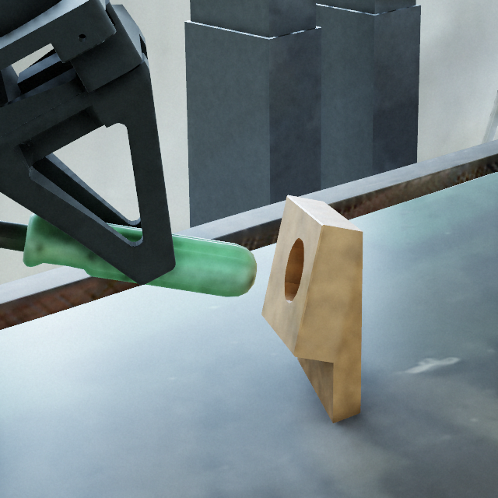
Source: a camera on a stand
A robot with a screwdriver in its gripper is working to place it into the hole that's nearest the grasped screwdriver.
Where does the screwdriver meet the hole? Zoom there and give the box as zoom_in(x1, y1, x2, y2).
zoom_in(140, 190, 350, 400)
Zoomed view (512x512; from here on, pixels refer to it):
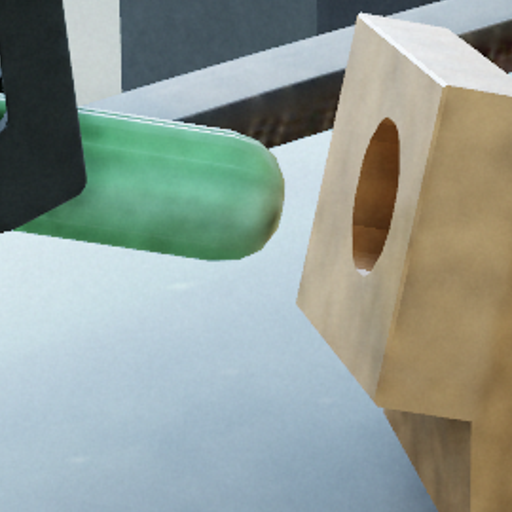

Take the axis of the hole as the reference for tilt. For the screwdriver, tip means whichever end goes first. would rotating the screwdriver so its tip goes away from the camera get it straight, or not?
yes

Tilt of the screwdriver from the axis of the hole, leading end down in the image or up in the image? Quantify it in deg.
Up, 0.6°

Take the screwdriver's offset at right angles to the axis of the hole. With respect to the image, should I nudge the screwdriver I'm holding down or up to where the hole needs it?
up

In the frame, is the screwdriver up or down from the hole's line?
It's down from the line in the frame.
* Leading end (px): [281, 205]
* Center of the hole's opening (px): [375, 196]
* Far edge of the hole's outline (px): [355, 193]
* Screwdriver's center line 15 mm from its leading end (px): [182, 189]
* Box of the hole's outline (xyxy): [351, 117, 399, 275]
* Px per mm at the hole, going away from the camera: 1.7
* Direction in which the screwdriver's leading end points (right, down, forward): [0.98, 0.16, 0.16]
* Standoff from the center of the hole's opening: 13.7 mm
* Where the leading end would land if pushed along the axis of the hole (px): [369, 220]
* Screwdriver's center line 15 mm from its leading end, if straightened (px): [183, 189]
